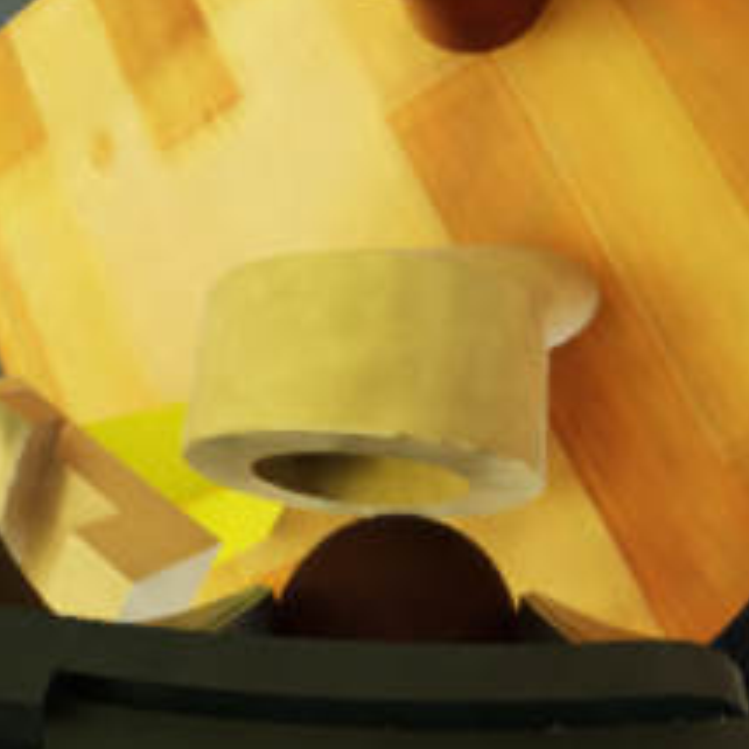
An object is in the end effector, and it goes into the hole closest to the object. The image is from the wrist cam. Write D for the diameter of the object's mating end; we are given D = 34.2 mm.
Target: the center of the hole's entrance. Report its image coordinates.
(360, 481)

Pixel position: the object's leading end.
(406, 515)

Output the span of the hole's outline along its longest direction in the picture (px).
222 px

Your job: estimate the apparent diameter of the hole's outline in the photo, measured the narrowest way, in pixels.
49 px

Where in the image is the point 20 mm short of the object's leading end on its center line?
(396, 636)

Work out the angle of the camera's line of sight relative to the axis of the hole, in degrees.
77 degrees

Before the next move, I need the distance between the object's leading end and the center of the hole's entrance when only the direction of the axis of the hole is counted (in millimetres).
5.9 mm

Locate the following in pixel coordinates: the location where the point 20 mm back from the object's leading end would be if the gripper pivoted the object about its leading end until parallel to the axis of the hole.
(397, 636)

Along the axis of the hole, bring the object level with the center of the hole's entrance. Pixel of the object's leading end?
(409, 480)

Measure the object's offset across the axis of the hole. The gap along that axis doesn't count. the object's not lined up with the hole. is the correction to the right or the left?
to the left

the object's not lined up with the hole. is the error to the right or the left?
to the right

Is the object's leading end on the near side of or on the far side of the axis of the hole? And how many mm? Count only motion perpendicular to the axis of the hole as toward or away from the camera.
Hard to tell from this view: somewhere between 9.0 mm to the near side and 3.0 mm to the far side. A closer look or another angle would help.

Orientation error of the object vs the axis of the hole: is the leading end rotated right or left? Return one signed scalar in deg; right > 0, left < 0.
+1

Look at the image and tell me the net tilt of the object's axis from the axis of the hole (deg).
1 degree
